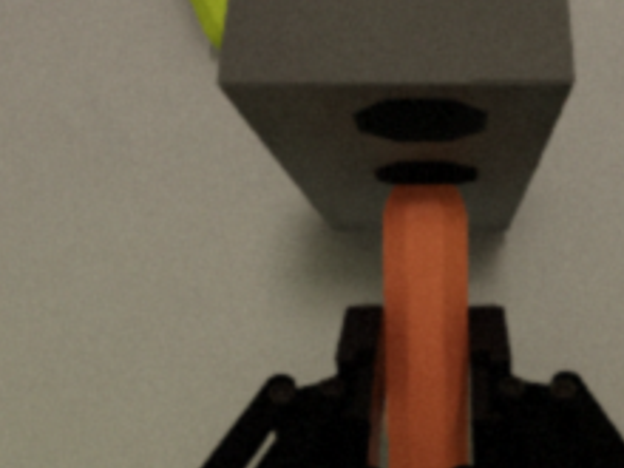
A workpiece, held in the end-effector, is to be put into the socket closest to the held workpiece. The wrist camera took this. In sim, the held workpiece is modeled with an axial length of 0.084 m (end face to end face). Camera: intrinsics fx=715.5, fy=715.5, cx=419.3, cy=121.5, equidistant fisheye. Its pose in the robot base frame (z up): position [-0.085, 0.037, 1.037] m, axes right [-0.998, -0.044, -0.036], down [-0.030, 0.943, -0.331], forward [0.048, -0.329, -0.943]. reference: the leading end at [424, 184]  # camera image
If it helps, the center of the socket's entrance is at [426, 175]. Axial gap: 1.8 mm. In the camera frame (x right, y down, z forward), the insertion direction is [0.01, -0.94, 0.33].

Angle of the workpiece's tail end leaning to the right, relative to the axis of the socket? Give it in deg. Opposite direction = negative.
1
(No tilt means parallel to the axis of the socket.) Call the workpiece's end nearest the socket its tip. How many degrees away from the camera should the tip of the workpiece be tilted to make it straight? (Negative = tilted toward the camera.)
14°
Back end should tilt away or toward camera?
toward
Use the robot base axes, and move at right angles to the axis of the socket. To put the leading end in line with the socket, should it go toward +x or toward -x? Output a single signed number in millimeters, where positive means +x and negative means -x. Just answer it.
0
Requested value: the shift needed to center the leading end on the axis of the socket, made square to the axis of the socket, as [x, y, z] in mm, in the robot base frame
[-0.4, 0.0, 2.0]
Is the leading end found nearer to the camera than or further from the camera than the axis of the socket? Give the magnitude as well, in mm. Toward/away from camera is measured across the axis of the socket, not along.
Unclear from this view: somewhere between 2 mm nearer and 9 mm further. I'd look again from closer, or from another side.
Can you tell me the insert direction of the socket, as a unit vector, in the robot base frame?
[0.04, -1.00, 0.00]
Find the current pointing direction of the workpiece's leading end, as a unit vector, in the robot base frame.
[0.05, -0.97, 0.25]
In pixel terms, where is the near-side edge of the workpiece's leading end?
[424, 185]
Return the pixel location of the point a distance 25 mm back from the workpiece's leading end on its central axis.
[426, 294]
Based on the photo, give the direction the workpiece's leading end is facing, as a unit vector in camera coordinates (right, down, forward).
[-0.01, -1.00, 0.09]
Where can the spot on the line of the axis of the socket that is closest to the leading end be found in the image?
[426, 182]
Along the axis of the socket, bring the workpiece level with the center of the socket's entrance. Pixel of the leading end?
[424, 177]
